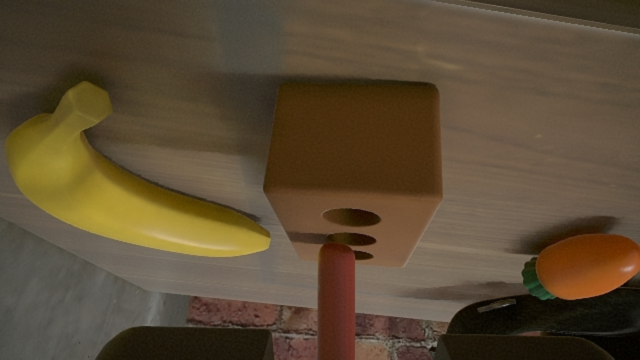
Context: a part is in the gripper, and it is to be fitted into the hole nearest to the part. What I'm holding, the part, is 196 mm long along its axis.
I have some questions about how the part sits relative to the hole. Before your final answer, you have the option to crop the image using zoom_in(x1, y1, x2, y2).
zoom_in(260, 190, 430, 360)
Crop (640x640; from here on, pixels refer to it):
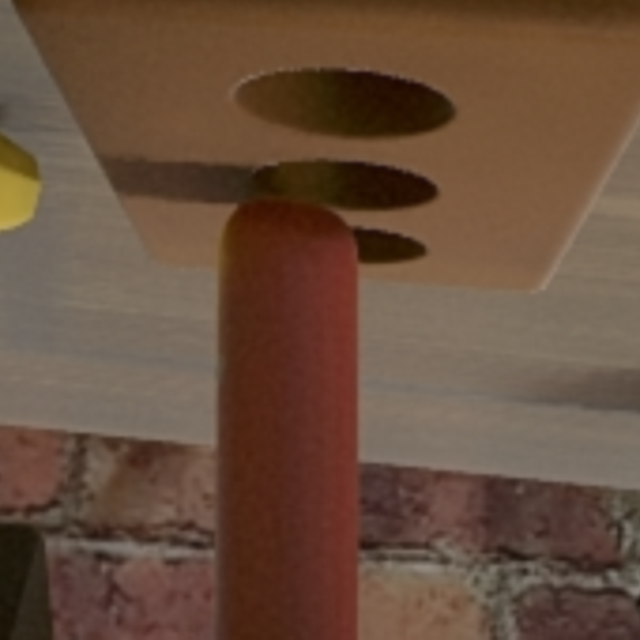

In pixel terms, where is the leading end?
(287, 203)

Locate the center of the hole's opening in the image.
(343, 186)

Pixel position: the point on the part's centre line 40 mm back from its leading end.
(254, 598)

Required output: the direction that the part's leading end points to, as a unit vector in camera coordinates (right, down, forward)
[0.10, -0.90, 0.43]

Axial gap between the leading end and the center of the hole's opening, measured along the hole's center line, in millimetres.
2 mm

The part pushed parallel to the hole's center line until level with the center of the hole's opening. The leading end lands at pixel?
(288, 188)

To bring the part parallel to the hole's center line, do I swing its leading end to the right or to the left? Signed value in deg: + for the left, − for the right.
1

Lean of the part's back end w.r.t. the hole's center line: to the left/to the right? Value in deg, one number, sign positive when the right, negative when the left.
-1

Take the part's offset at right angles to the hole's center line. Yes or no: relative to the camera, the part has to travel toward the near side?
Yes

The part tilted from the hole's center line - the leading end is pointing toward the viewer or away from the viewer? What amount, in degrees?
Away, 2°
